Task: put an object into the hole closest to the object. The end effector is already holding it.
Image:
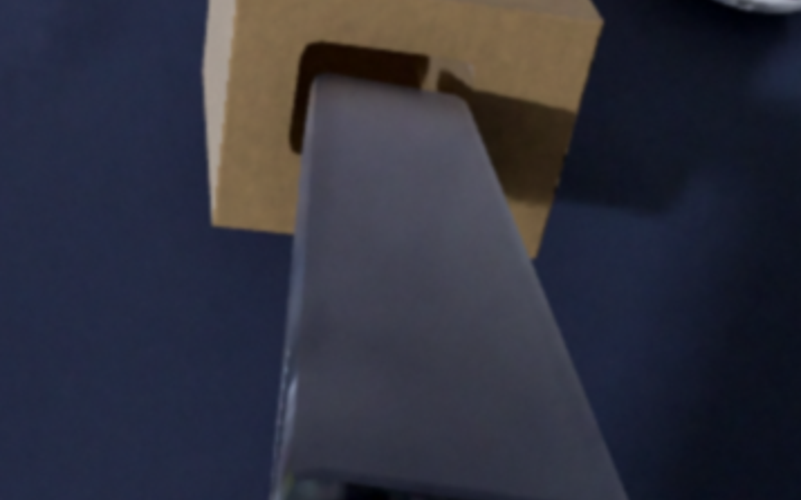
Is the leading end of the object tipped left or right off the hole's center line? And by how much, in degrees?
right, 2 deg
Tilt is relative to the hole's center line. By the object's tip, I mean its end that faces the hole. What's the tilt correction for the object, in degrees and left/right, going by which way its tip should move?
2° left
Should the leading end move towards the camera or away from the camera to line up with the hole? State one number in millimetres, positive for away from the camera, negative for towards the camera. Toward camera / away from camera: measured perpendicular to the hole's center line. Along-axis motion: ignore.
-0.1
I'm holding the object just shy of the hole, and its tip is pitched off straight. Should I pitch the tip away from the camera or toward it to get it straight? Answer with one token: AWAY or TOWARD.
TOWARD
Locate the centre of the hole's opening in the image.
(381, 109)
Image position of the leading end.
(383, 132)
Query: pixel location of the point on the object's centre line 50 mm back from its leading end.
(405, 291)
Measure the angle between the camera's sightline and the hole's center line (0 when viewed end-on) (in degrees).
25 deg
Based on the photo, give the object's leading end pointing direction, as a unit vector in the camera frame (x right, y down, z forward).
[-0.03, -0.51, 0.86]
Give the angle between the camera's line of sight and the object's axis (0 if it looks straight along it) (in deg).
12 deg
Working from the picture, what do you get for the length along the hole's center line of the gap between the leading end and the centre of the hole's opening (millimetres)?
5.2 mm
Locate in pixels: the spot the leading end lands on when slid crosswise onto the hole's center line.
(387, 130)
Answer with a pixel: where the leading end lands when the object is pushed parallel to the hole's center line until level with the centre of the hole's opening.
(377, 110)
